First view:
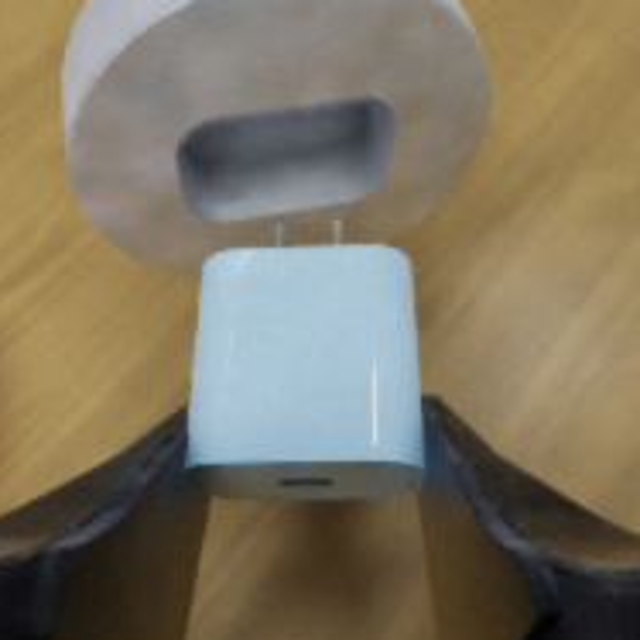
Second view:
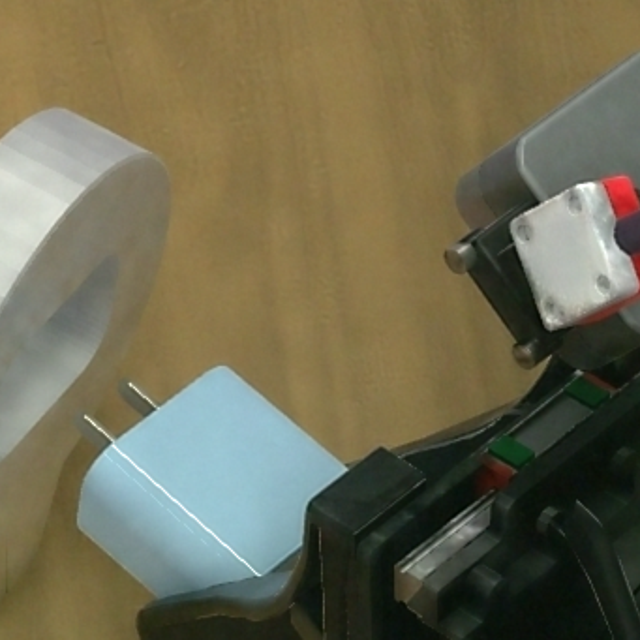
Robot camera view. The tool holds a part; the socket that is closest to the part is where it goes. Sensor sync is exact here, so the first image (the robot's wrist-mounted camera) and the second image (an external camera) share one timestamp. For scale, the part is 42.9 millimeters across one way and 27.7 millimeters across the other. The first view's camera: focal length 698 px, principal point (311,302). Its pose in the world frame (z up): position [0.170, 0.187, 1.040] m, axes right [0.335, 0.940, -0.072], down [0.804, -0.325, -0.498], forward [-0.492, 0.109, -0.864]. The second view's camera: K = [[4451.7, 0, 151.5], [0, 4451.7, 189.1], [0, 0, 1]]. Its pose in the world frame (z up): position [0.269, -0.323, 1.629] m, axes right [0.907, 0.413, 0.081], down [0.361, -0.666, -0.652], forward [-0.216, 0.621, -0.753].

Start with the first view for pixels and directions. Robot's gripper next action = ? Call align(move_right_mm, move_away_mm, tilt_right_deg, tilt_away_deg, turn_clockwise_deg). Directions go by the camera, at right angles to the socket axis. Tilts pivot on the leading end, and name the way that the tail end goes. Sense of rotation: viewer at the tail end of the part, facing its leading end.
align(-1.1, -7.7, 13, 0, 6)

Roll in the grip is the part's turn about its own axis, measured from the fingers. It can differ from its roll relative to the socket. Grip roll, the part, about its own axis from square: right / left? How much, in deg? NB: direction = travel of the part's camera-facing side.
2° left

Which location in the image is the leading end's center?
(309,219)

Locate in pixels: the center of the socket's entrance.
(289,164)

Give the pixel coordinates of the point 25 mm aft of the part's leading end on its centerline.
(307,319)

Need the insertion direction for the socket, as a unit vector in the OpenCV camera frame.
[-0.22, -0.84, 0.50]

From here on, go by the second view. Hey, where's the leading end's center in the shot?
(97,399)

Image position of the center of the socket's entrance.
(53,359)

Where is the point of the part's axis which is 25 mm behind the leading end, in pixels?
(184,474)

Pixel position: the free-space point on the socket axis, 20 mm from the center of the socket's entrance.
(137,403)

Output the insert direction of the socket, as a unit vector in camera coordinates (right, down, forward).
[-0.85, -0.44, 0.29]

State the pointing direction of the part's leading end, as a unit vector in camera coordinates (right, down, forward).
[-0.71, -0.59, 0.40]

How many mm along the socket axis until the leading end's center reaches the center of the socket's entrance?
10.2 mm

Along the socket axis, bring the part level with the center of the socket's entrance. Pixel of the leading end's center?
(55,376)

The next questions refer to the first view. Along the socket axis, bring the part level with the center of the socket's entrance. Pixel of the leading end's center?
(299,184)

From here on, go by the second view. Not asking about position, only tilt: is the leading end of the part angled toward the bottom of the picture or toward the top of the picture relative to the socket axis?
up

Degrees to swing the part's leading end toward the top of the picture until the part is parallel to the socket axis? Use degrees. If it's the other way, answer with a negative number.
-12

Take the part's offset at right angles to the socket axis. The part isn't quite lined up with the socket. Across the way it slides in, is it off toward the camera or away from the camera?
away

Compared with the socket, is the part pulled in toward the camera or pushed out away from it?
Pushed out
